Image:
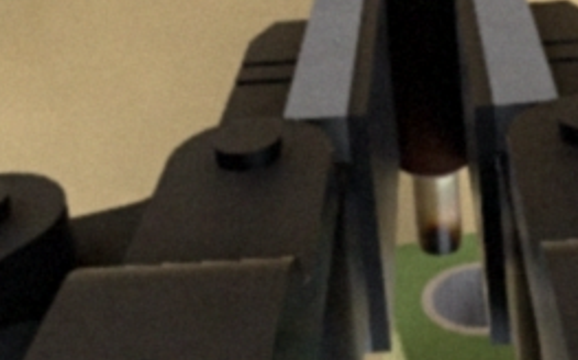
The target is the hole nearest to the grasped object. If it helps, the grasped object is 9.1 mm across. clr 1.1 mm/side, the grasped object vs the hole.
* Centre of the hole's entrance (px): (480, 296)
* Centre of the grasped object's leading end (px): (440, 243)
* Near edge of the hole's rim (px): (483, 327)
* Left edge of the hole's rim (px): (431, 299)
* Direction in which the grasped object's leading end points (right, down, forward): [0.09, 0.95, 0.30]
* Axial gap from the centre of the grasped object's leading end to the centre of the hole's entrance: 6 mm
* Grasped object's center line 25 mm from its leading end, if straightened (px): (423, 44)
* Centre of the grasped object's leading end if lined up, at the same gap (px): (477, 250)
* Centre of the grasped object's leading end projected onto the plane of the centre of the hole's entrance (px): (444, 289)

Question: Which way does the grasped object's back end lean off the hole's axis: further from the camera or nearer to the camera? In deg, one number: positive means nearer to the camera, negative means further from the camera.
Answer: 0

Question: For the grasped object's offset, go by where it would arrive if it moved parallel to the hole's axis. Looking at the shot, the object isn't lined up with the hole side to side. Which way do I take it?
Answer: Right

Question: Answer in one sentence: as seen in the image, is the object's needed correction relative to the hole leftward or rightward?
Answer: Its needed correction is rightward.

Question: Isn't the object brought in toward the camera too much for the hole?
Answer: No

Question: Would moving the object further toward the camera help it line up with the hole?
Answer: Yes
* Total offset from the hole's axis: 5 mm
